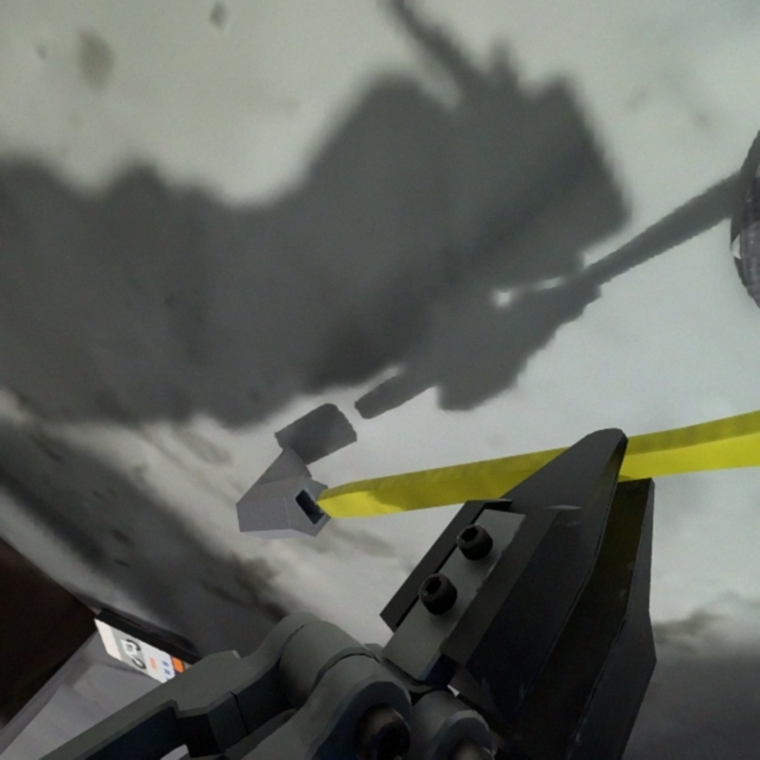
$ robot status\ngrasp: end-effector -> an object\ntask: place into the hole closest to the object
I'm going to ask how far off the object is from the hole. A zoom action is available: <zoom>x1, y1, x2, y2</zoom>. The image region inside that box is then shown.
<zoom>250, 440, 390, 580</zoom>
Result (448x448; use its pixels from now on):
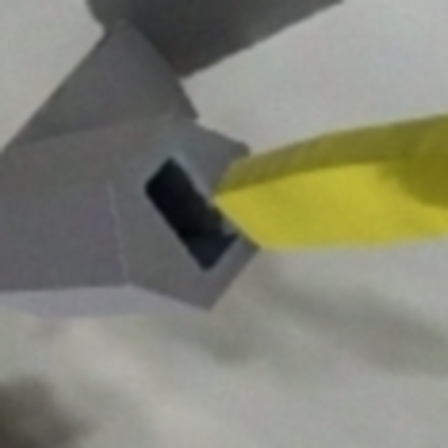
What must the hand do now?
Roll the object 9° clockwise, as seen from its tail end. Then guide it straight in.
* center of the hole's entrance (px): [192, 211]
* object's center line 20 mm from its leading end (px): [351, 189]
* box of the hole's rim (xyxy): [140, 147, 241, 275]
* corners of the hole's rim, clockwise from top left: [177, 147], [241, 233], [206, 275], [140, 188]
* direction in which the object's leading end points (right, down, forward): [-0.67, 0.28, 0.69]
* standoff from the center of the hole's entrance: 11.1 mm
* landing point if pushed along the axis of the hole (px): [192, 211]
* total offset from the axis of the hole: 0.1 mm
